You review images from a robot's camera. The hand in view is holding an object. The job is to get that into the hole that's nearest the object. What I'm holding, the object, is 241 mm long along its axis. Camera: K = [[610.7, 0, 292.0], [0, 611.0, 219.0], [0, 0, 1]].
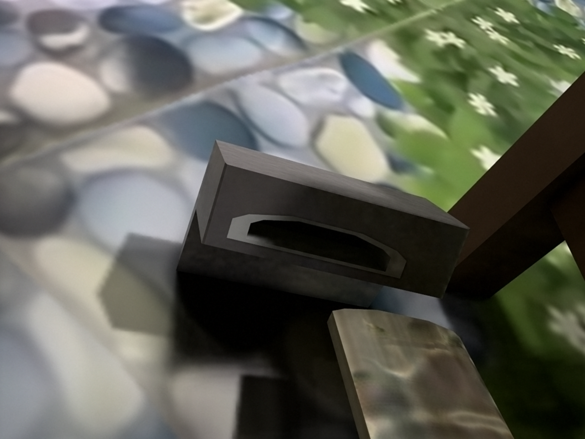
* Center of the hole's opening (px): x=322, y=242
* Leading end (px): x=397, y=325
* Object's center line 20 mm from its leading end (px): x=416, y=370
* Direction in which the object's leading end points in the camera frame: [-0.13, -0.51, 0.85]
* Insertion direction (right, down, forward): [-0.19, -0.30, 0.93]
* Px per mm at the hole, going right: 3.1
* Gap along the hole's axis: 5.7 mm
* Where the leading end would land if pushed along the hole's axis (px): x=391, y=317
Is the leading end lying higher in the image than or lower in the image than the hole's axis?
Lower
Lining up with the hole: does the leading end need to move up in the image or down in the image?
Up
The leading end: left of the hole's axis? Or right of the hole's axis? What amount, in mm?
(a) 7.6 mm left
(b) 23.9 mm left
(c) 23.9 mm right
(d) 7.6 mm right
c
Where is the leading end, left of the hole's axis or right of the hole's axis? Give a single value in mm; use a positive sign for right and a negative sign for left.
23.9
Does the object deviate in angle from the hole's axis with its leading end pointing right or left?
Right
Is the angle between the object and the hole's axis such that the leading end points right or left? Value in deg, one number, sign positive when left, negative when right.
-3
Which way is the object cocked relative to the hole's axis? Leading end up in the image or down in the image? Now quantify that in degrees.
13° up
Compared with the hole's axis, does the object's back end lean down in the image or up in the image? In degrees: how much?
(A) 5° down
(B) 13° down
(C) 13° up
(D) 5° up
B
